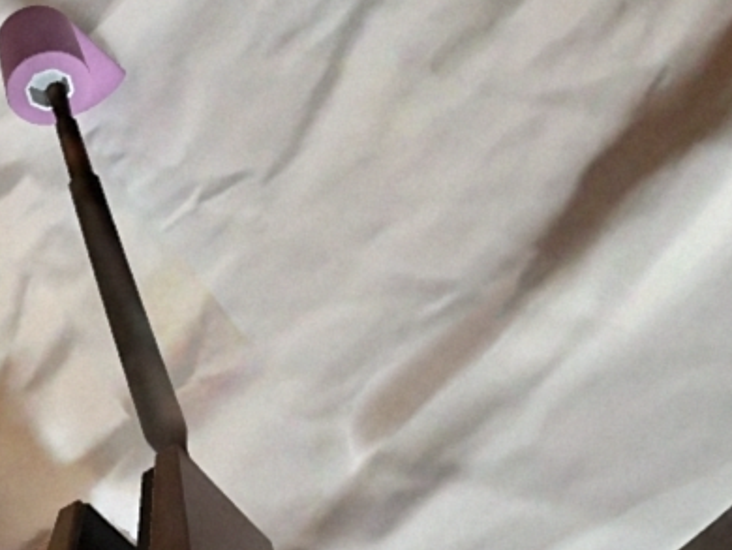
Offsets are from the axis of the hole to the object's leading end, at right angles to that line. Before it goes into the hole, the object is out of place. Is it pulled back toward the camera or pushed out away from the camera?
Pulled back
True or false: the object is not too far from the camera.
True
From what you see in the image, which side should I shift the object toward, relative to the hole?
The left
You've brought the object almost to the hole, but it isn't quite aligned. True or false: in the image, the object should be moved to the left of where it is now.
True
